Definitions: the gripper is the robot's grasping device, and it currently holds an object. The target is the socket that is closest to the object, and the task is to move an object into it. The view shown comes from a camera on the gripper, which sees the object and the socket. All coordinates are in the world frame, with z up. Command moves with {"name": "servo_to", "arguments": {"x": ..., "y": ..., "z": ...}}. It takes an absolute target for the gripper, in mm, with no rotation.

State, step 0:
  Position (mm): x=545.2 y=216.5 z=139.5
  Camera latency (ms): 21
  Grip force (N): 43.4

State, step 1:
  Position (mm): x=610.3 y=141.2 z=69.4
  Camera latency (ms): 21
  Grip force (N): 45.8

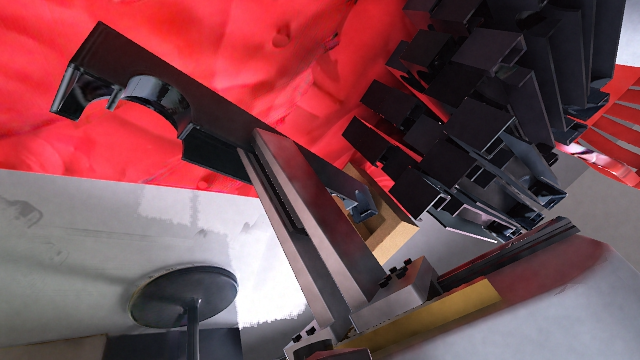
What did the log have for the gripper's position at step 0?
x=545.2 y=216.5 z=139.5
